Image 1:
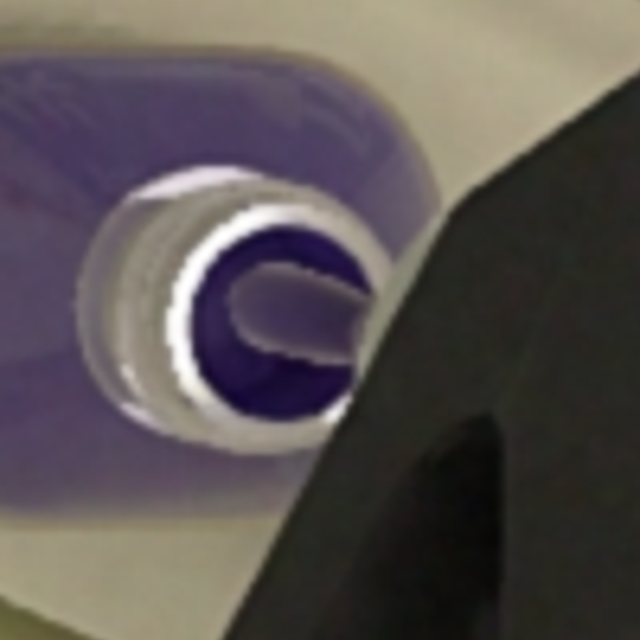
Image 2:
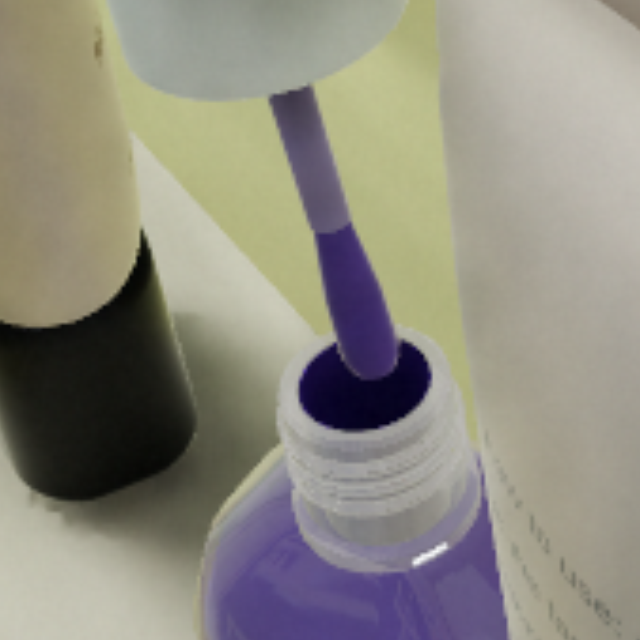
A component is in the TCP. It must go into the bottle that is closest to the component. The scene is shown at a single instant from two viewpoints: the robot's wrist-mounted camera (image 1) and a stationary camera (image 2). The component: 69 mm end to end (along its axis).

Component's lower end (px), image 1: x=257, y=301
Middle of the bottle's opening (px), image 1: x=284, y=323
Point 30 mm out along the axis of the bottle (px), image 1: x=498, y=381
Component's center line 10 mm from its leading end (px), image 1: x=353, y=328
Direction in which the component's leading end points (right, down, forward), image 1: [-0.50, -0.07, 0.87]
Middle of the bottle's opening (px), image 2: x=364, y=381
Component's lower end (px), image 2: x=375, y=366
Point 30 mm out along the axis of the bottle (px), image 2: x=293, y=46
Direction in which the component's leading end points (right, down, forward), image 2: [0.14, 0.78, 0.61]
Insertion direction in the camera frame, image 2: [0.03, 0.72, 0.70]
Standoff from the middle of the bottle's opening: 4 mm
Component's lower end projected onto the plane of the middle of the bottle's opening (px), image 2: x=383, y=405
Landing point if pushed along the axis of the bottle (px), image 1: x=233, y=295

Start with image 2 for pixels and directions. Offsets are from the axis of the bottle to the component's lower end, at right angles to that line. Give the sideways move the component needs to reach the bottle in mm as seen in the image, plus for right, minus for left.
-1 mm

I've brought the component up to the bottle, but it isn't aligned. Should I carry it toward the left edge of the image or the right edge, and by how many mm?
The left edge, 1 mm

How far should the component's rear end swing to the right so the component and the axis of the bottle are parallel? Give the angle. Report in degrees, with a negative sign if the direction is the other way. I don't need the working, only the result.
+4

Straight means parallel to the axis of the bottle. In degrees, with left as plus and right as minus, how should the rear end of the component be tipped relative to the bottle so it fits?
-4°

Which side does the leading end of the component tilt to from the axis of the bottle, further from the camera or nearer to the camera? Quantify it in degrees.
8° nearer

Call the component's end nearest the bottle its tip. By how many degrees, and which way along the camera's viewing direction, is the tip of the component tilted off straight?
8° toward the camera

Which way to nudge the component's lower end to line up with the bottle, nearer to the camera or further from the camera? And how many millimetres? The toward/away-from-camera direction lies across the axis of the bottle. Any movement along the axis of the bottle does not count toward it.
3 mm further

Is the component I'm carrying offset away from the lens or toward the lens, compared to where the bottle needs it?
It's offset toward the lens.
